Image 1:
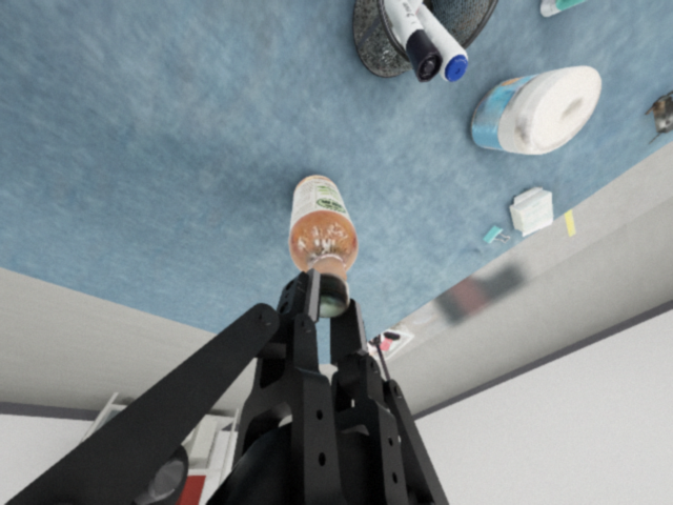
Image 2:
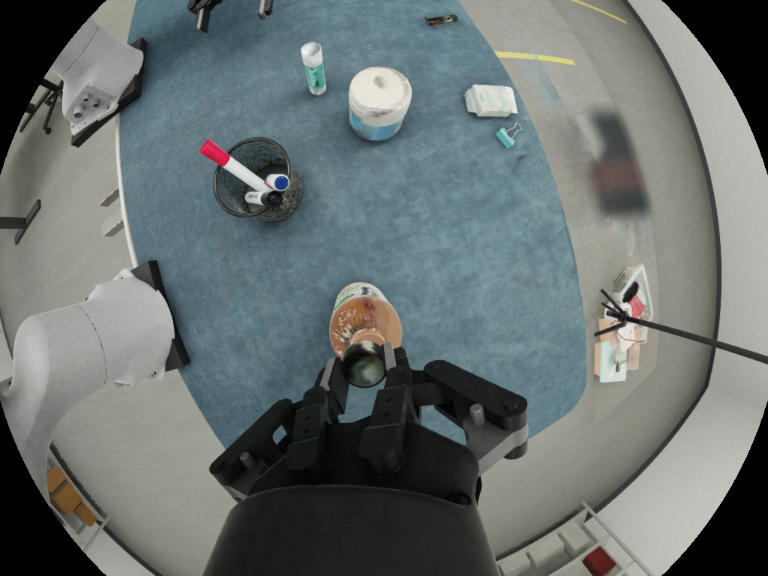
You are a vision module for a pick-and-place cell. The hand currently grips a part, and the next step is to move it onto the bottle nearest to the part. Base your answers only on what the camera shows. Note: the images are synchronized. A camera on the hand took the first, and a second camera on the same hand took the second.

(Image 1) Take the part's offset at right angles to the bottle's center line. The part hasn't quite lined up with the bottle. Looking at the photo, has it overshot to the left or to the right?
It has overshot to the left.
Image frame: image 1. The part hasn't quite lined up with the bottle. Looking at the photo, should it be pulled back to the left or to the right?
It should be pulled back to the right.
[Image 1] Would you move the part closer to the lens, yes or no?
No
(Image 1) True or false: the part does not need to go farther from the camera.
False
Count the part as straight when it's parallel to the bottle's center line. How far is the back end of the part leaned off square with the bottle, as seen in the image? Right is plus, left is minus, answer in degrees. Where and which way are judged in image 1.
-8.6°
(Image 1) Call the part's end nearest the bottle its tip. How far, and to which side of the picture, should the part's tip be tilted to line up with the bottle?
8.6° to the left
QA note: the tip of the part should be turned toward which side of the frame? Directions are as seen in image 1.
Left
